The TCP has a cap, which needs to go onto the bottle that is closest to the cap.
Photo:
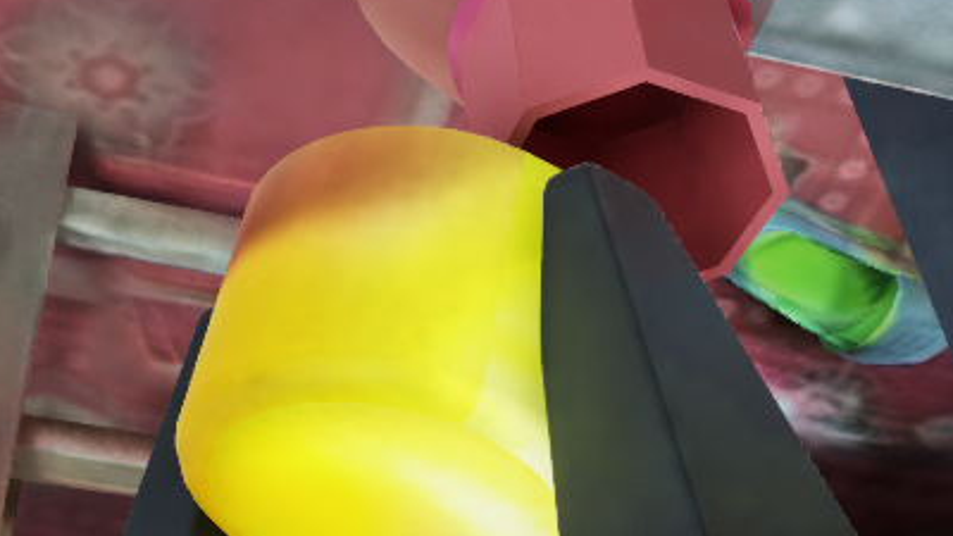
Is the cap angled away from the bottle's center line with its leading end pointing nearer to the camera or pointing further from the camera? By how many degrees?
6 degrees nearer
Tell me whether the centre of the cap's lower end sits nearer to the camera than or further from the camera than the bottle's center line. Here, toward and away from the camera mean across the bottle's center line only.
Nearer
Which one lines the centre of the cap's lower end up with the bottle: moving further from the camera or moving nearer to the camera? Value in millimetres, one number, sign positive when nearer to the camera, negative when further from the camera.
-4
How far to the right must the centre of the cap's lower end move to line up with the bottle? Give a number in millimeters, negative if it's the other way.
17
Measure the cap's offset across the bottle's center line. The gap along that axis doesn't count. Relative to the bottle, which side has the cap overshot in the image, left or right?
Left
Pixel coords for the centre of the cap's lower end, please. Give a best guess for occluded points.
[439, 247]
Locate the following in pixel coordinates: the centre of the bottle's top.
[631, 195]
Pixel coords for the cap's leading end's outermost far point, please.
[468, 361]
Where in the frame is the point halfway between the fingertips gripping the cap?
[410, 259]
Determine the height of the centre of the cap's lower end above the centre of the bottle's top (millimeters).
7
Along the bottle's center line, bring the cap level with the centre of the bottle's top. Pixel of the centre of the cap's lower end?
[435, 191]
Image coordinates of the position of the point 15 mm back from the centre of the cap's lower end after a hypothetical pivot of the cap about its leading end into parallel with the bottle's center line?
[449, 374]
